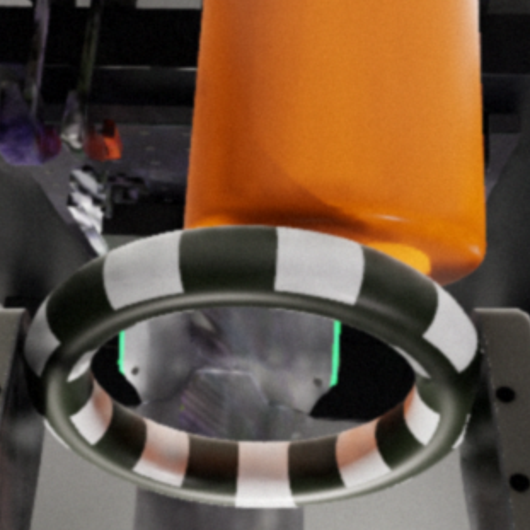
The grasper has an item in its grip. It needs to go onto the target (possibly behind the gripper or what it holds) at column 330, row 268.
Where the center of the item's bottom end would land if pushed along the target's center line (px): [255, 269]
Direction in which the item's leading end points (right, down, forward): [0.08, -0.75, 0.65]
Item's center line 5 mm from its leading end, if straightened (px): [249, 390]
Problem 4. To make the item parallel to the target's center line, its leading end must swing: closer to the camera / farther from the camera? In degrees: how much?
22° closer
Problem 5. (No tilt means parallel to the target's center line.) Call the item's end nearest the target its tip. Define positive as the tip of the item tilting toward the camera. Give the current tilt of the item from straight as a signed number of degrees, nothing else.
-22
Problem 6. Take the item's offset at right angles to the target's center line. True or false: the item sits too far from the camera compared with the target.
True
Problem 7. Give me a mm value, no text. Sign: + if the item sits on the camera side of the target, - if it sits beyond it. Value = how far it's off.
-2
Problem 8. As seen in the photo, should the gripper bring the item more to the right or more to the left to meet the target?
It should bring it more to the right.
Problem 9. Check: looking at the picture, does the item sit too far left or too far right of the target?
Too far left
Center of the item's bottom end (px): [251, 353]
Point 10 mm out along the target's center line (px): [328, 342]
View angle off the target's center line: 75°
